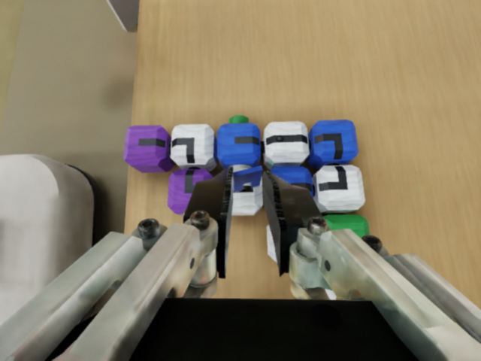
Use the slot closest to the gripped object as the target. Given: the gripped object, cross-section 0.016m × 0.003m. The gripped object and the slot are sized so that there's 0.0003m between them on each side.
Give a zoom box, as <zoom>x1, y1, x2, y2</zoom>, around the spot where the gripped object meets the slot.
<zoom>180, 130, 280, 230</zoom>
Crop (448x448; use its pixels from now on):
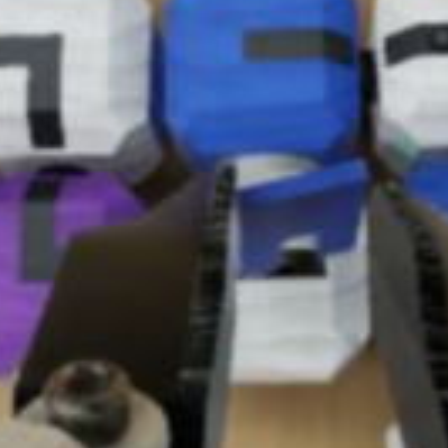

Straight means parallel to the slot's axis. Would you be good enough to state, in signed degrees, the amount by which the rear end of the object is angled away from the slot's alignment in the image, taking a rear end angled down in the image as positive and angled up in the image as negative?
-13°

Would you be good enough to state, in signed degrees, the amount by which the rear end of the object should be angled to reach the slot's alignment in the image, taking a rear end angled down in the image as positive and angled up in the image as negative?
+13°

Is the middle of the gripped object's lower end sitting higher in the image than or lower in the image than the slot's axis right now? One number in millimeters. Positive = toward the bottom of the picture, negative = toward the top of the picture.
0.6

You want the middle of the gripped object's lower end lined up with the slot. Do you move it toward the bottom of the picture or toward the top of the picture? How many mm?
up, 0.6 mm

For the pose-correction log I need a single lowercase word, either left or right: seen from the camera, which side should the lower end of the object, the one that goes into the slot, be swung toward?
right

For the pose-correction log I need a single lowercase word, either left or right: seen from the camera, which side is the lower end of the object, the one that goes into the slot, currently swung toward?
left

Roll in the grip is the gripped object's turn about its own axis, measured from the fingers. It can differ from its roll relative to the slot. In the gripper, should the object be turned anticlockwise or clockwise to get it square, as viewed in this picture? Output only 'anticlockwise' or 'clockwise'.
clockwise

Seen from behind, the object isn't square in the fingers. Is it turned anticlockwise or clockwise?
anticlockwise

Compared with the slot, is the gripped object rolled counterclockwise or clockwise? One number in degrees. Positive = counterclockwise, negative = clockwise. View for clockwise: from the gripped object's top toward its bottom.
16

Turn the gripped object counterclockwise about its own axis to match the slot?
no
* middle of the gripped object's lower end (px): (295, 261)
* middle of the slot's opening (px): (265, 262)
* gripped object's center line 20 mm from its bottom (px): (301, 192)
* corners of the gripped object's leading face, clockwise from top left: (239, 269), (345, 241), (350, 254), (243, 282)
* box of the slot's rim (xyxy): [204, 248, 325, 276]
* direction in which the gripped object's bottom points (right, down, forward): [-0.02, 0.44, 0.90]
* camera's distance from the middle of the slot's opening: 15.3 cm
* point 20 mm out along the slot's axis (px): (259, 231)

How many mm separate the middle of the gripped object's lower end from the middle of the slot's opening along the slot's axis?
Can't tell exactly from nearly end-on: roughly 0 to 14 mm. A side view would settle it.
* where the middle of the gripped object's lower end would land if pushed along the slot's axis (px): (295, 266)
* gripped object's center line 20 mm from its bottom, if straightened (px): (293, 229)
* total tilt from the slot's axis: 14°
